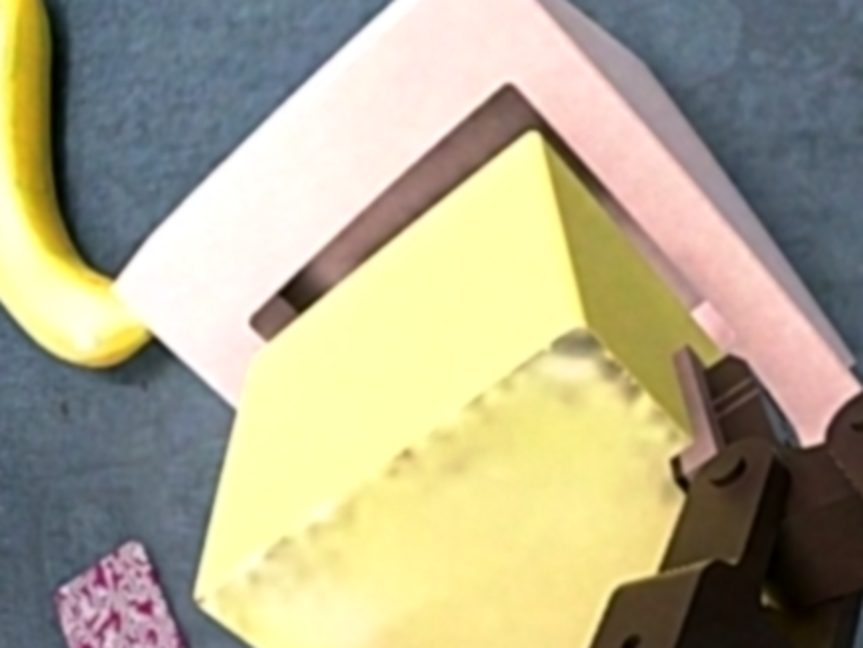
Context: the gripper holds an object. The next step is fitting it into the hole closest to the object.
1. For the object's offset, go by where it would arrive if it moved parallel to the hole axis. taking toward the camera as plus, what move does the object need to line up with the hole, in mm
+3.4 mm
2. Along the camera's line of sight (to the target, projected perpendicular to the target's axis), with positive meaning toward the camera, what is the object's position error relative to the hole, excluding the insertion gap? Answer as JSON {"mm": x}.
{"mm": -3.4}
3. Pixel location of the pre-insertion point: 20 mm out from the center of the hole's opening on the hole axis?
(498,368)
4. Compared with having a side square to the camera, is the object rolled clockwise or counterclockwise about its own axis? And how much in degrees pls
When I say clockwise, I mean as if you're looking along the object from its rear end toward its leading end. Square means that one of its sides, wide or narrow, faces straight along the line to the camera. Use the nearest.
counterclockwise, 34 degrees
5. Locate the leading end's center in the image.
(504,370)
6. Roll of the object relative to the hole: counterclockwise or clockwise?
clockwise
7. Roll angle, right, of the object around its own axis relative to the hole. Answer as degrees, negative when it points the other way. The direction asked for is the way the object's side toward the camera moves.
+2
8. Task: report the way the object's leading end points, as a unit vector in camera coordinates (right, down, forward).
[-0.09, -0.52, 0.85]
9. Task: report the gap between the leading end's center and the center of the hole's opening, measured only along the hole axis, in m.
0.0137 m
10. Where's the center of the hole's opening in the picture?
(493,328)
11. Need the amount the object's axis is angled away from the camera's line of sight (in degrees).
31 degrees
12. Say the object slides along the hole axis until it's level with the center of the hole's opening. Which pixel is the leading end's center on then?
(501,343)
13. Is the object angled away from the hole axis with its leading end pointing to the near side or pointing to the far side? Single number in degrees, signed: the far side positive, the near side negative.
-7
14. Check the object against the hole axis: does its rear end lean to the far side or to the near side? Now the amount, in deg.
far side, 7 degrees
